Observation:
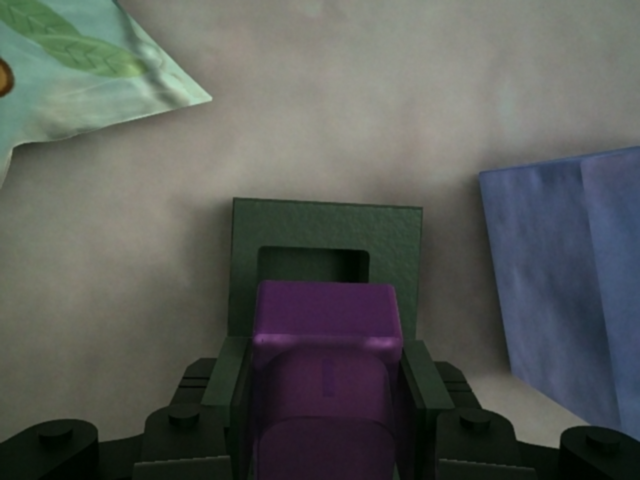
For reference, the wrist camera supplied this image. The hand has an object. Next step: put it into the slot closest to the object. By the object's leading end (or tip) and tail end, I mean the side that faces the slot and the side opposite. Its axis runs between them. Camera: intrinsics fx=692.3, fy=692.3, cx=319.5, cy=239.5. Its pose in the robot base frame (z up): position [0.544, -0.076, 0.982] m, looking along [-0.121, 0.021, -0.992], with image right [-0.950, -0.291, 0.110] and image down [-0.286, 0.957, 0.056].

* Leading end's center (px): (320, 387)
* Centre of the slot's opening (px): (308, 362)
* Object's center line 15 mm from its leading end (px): (321, 435)
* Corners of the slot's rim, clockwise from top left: (257, 245), (370, 250), (358, 476), (247, 475)
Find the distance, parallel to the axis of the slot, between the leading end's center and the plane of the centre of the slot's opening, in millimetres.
Unclear from nearly end-on: roughly 12 to 33 mm. A side view would settle it.
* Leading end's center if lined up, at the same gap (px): (318, 386)
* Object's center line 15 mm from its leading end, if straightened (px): (328, 405)
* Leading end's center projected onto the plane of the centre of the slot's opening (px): (310, 363)
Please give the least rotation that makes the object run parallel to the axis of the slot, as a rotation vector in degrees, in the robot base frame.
[29, 4, 0]
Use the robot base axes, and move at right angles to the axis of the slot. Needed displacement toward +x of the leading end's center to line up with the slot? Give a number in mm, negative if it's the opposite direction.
+0.5
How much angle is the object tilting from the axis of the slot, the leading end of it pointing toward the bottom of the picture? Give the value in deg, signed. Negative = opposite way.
-29
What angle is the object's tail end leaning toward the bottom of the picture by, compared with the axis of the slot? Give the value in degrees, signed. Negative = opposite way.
+29
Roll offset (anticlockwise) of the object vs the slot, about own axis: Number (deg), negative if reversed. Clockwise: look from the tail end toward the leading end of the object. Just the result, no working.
+2
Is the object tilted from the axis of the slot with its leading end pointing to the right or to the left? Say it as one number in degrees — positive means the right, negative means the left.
+5
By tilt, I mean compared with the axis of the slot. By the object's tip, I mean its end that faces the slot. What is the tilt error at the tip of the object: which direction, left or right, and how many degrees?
Right, 5°
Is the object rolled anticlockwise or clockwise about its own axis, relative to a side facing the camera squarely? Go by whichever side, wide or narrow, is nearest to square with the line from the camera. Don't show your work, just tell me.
Clockwise
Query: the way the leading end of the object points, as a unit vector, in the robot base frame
[0.06, -0.49, -0.87]
